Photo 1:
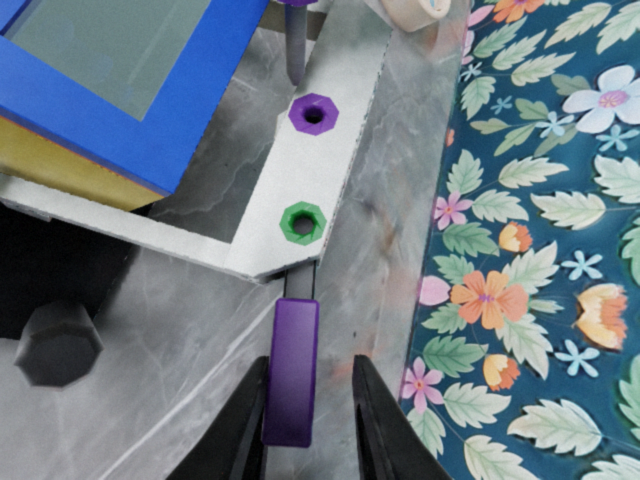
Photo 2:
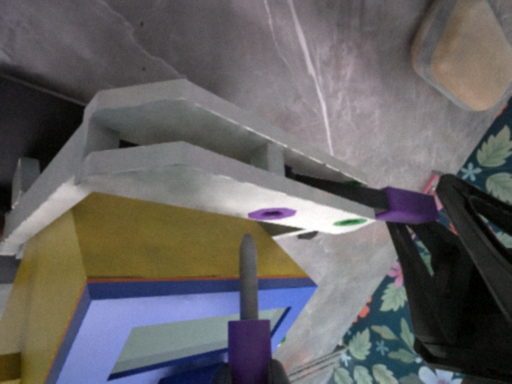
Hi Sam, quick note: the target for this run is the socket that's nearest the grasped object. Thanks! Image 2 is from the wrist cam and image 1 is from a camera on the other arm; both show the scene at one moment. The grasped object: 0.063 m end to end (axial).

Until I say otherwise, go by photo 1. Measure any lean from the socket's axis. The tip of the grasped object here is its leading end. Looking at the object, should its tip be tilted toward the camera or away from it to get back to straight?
away
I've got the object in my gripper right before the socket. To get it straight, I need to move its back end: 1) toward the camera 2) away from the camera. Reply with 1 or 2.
1
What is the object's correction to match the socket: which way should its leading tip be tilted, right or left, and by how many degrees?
Right, 4 degrees
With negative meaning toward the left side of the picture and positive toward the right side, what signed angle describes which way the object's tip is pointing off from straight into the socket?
-4°
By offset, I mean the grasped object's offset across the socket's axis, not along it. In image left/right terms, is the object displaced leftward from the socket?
Yes
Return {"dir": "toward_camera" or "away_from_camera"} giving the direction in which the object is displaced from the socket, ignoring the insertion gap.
{"dir": "away_from_camera"}
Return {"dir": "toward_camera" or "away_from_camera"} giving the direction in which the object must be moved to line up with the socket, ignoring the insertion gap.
{"dir": "toward_camera"}
